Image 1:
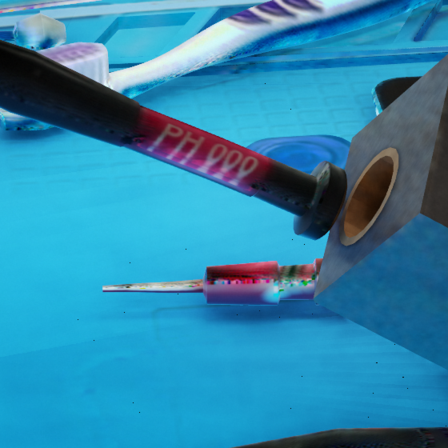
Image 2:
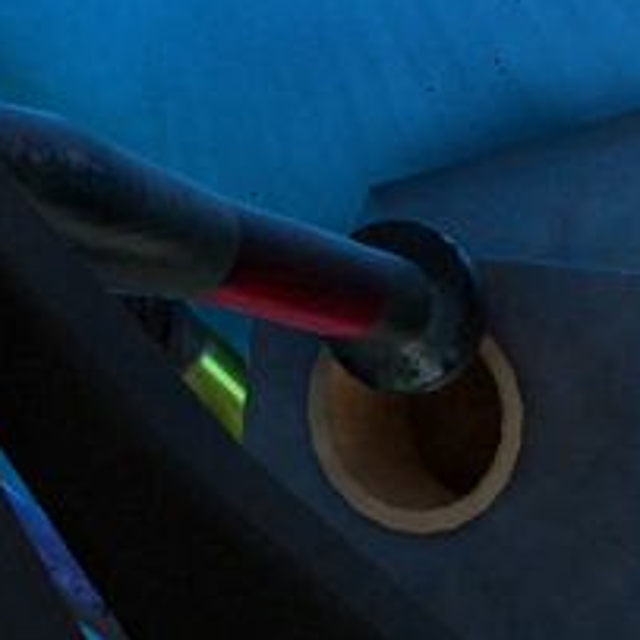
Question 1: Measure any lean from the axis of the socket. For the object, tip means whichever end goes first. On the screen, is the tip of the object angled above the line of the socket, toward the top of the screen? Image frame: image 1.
Yes
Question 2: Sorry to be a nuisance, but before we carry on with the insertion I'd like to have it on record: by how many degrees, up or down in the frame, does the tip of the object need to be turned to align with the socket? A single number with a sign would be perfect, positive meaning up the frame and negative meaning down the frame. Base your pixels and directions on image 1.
-5°
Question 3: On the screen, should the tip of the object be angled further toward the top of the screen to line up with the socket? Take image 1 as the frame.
No
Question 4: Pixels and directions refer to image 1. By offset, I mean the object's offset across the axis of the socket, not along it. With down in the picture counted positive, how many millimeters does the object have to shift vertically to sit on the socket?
-5 mm
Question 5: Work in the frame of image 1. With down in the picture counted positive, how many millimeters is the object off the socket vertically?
5 mm
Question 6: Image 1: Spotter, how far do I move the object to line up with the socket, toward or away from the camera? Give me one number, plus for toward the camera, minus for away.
+7 mm
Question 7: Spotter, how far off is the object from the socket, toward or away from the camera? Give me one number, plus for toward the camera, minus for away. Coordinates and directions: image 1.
-7 mm
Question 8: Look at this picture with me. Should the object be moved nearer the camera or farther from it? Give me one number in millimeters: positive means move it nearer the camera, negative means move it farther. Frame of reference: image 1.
+7 mm
